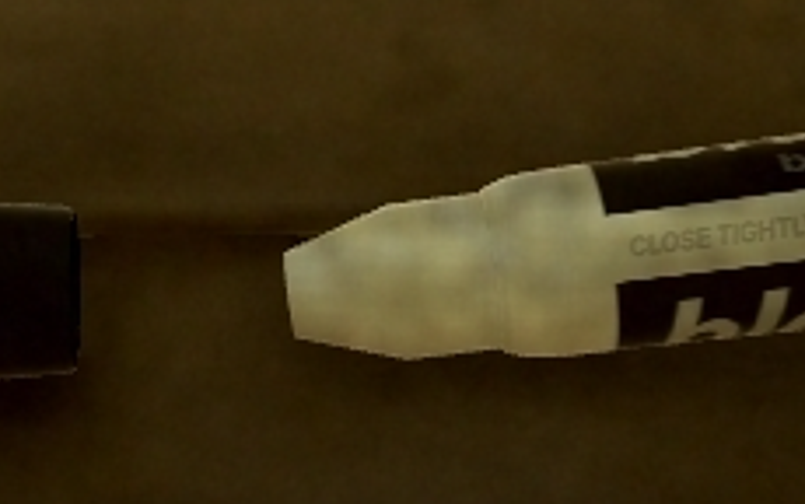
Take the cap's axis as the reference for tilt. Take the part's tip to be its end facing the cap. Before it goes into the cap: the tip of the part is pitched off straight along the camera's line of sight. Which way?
Away from the lens
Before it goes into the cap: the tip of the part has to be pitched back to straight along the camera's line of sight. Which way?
Toward the lens
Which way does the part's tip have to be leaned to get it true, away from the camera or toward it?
Toward
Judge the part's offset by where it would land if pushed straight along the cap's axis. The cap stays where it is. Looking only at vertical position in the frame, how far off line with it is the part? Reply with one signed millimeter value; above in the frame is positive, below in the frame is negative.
-0.8 mm
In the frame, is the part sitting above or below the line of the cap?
Below
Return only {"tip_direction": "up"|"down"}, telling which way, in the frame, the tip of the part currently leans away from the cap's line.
{"tip_direction": "down"}
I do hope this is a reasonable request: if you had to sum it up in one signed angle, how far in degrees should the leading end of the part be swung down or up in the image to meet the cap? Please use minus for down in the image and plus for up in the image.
+6.2°
